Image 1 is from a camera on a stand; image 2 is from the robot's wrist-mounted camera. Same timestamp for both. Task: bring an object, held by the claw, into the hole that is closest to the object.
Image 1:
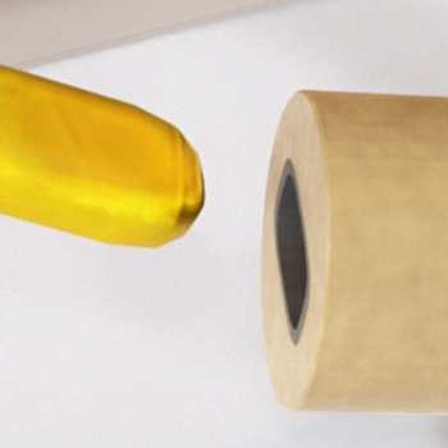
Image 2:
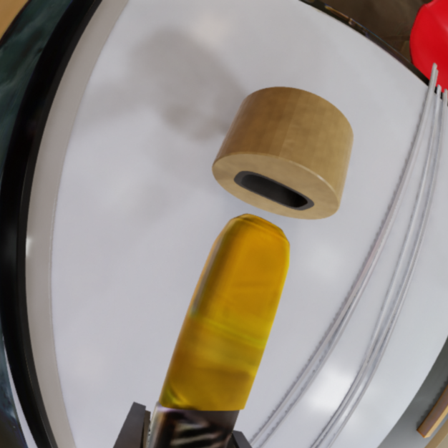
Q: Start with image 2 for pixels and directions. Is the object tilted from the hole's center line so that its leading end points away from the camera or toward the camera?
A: away
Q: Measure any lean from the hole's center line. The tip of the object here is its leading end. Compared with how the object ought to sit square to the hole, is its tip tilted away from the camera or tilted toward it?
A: Away from the camera
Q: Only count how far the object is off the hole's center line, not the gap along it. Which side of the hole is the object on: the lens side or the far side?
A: the lens side
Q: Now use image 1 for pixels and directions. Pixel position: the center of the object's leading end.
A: (200, 196)
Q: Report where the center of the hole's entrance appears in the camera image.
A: (291, 250)
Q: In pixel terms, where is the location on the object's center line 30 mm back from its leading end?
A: (42, 151)
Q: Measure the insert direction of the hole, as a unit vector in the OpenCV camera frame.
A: [0.96, 0.03, 0.27]
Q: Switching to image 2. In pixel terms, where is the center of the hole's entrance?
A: (274, 191)
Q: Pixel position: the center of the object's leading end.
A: (262, 221)
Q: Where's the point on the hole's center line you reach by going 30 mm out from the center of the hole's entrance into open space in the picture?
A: (253, 254)
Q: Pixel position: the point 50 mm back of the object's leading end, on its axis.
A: (221, 349)
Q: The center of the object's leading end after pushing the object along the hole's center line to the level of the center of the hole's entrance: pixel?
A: (276, 182)
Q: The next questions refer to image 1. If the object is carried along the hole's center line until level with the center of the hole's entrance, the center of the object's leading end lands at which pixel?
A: (298, 200)
